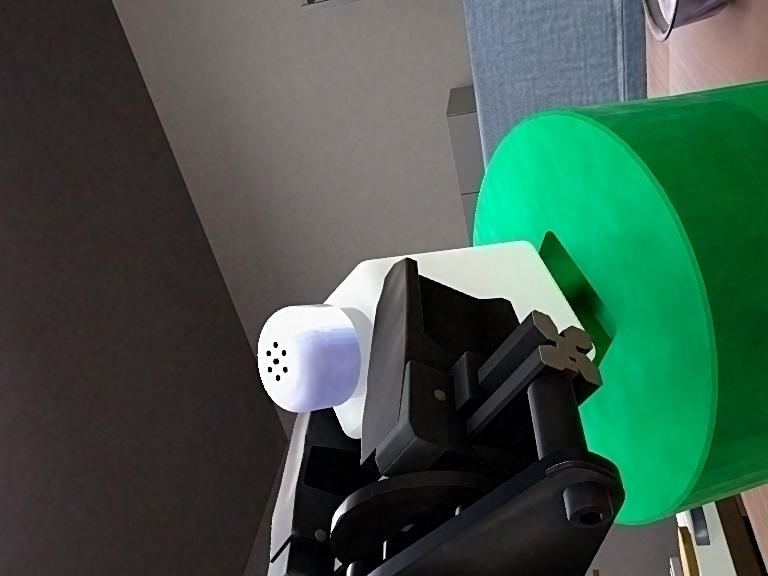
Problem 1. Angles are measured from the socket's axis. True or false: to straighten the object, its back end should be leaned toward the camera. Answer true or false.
false

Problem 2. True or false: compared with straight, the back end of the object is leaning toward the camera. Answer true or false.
true

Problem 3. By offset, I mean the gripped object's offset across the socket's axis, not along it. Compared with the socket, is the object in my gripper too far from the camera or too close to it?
It's too close to the camera.

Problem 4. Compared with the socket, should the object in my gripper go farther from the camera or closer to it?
It should go farther from the camera.

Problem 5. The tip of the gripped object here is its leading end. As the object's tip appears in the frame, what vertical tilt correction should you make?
Tip tilted up

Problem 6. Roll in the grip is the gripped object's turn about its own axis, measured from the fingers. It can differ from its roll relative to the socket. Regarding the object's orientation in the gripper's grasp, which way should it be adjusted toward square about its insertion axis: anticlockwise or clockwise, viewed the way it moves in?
Anticlockwise

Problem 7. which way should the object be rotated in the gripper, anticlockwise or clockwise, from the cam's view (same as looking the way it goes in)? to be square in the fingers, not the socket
anticlockwise

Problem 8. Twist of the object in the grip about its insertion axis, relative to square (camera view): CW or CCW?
CW

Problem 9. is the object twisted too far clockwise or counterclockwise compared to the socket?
clockwise

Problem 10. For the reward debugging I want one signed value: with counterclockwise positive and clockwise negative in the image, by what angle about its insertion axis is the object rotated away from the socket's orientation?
-11°

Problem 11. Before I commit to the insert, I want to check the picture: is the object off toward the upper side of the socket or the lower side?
It's off toward the lower side in the picture.

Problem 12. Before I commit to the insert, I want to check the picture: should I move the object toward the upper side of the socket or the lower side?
Move it toward the upper side in the picture.

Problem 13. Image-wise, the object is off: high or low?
Low
